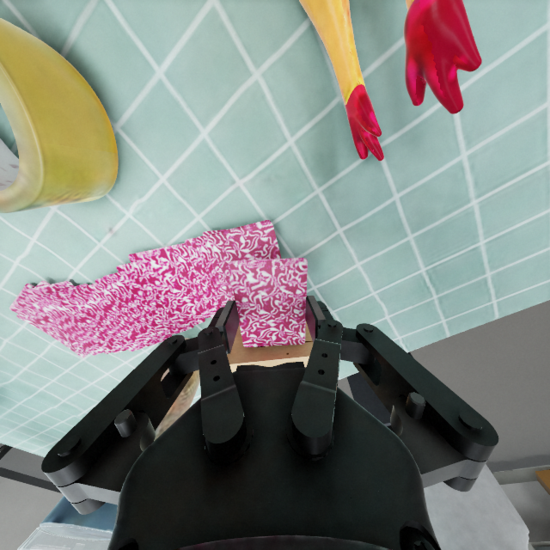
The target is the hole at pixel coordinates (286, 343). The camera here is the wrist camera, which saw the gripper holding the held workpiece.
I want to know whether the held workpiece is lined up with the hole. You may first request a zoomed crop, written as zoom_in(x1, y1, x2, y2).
zoom_in(180, 280, 330, 430)
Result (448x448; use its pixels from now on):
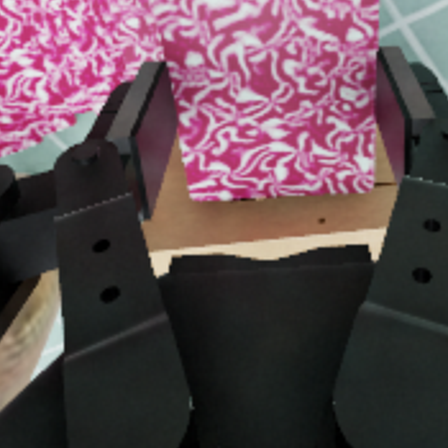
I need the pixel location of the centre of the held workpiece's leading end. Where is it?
(282, 196)
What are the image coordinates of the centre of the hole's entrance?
(318, 189)
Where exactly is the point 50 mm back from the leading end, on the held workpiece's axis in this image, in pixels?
(271, 64)
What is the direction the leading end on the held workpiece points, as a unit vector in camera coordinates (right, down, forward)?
[0.06, 0.88, 0.47]
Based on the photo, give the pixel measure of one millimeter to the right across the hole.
3.1
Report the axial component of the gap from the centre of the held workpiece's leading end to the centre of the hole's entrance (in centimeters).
0.30 cm
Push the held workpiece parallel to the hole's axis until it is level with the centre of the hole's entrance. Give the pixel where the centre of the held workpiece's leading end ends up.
(283, 203)
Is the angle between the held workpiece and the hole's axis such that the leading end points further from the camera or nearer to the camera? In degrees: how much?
0°
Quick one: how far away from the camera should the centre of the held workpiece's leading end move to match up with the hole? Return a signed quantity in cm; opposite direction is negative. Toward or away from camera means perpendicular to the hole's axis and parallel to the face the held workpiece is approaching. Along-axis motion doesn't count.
0.29
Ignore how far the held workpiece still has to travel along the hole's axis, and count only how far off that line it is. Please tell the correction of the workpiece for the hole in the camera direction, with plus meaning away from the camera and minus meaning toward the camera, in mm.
+2.9 mm
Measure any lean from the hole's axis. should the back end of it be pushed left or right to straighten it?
left
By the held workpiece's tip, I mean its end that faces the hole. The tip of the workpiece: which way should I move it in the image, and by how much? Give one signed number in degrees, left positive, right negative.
-4°
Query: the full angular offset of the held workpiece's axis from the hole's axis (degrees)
4°
